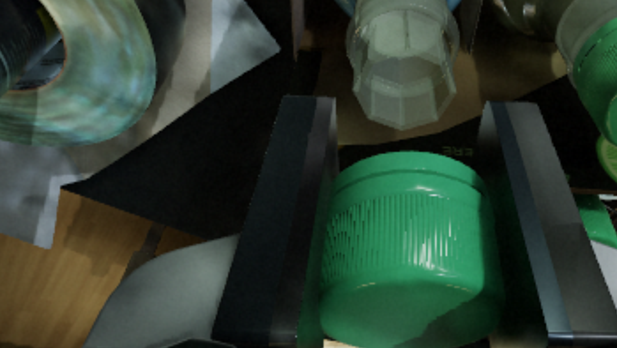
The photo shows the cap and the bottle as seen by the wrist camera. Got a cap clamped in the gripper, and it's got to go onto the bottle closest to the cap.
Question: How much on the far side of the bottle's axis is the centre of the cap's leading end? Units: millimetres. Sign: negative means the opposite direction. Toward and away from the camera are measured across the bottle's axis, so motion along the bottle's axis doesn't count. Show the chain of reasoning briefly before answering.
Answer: Leading end at (407, 204), bottle at (405, 91)
Gap along the axis ≈ 28.7 mm
Pushed straight on, it lands at (402, 92)
Its miss has a component of 1.1 px to the far side
Scale that way ≈ 4.03 px/mm
Offset = 1.1 / 4.03 = 0.3 mm
Answer: 0.3
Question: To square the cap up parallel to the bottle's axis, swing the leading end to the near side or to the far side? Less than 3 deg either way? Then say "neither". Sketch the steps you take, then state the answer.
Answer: If it were straight, the cap would be seen about 51° from end-on
It's seen about 55° from end-on
Its tail end leans 55 - 51 = 4° to the far side, so its leading end points to the near side
Answer: Far side
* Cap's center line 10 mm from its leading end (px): (408, 263)
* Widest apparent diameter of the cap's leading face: 163 px
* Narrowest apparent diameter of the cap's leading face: 95 px
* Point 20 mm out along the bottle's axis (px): (408, 162)
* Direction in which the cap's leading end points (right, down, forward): [-0.01, -0.74, 0.67]
